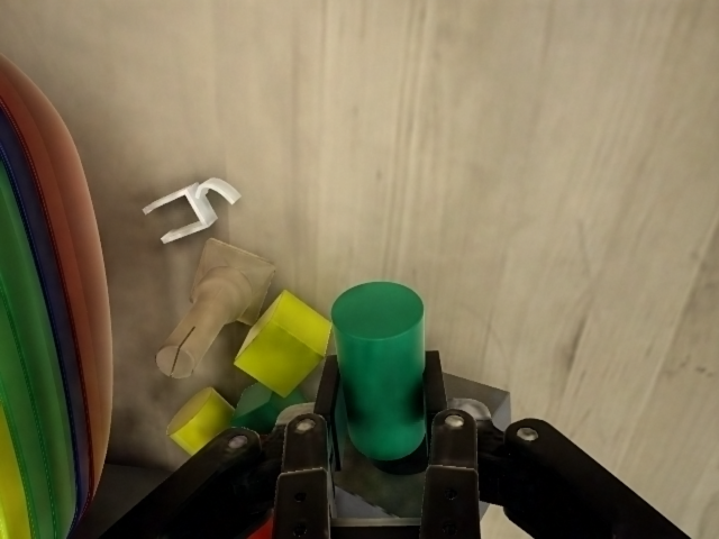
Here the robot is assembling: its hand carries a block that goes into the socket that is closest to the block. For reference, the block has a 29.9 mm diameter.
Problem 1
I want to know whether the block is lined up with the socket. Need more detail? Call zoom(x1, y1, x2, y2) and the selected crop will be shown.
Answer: zoom(230, 240, 500, 510)
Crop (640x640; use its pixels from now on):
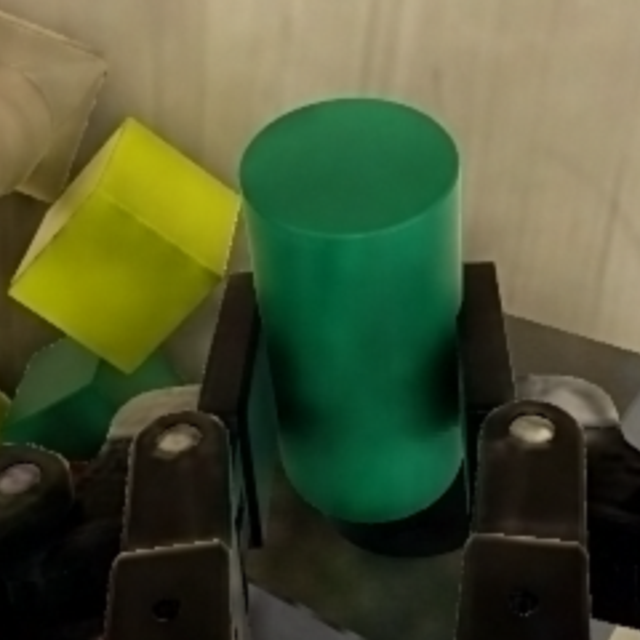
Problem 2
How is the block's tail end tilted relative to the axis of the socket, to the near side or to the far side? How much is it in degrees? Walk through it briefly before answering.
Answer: Leading end at [371, 443]
50 mm back along its center line: [352, 212]
If it were straight, that would be at [329, 178]
The difference has a component of 31.9 px to the near side
At about 3.5 px/mm, that's 31.9 / 3.5 = 9.1 mm
Its tail end leans asin(9.1 / 50) = 10° that way, so its leading end points to the far side
Answer: near side, 10°
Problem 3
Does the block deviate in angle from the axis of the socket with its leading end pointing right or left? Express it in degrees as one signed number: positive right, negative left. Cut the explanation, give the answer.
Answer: -3
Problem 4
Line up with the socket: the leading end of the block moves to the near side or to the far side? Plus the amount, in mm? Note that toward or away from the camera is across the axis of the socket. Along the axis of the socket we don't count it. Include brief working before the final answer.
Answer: Leading end at [371, 443], socket at [415, 479]
Gap along the axis ≈ 4.4 mm
Pushed straight in, it lands at [375, 464]
Its miss has a component of 20.8 px to the far side
Scale that way ≈ 4.45 px/mm
Offset = 20.8 / 4.45 = 4.7 mm
Answer: near side, 4.7 mm
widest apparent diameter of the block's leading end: 183 px
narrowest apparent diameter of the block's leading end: 152 px
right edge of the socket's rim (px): [513, 465]
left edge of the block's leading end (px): [281, 453]
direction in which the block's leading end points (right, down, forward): [0.09, 0.83, 0.56]
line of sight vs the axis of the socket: 46°
